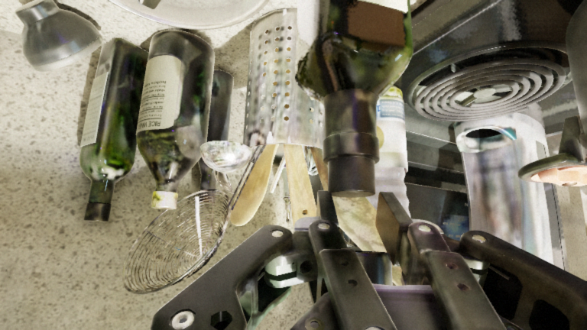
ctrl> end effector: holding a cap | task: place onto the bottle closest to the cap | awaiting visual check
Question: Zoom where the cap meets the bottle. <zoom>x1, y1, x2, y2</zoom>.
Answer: <zoom>290, 160, 410, 280</zoom>
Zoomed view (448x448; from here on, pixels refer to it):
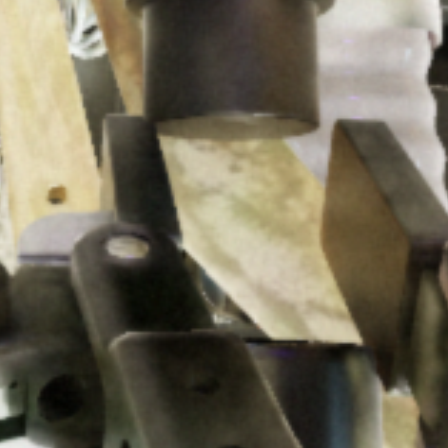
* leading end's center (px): (258, 340)
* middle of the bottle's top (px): (230, 129)
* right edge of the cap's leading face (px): (377, 345)
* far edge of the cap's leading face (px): (257, 337)
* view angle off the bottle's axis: 81 degrees
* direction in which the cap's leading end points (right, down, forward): [0.03, -0.97, 0.24]
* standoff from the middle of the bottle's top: 29 mm
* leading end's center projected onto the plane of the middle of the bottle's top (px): (253, 124)

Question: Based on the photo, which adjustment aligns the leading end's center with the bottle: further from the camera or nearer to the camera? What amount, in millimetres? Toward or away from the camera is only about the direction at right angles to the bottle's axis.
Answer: Unclear from this view: probably between 4 mm nearer and 8 mm further. I'd look again from closer, or from another side.

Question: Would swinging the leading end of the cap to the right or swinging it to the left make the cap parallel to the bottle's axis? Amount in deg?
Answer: 0 degrees

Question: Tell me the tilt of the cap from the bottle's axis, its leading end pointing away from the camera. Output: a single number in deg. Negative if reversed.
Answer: 0
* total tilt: 1 degree
